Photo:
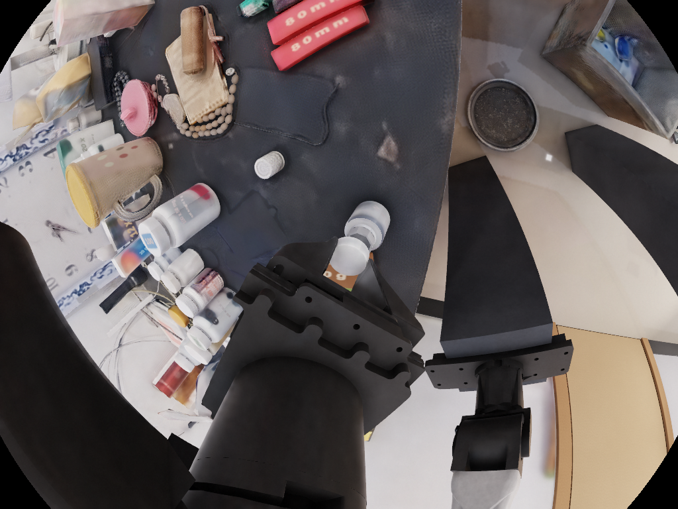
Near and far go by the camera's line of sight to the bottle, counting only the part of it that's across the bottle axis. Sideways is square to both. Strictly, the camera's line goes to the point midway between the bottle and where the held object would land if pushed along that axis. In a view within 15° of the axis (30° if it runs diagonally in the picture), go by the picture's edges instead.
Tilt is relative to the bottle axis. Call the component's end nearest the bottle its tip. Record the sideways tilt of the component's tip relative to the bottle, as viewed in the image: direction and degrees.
Left, 6°
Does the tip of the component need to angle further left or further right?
Further right
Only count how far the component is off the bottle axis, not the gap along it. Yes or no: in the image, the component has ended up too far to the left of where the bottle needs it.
Yes
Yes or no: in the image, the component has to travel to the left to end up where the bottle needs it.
No
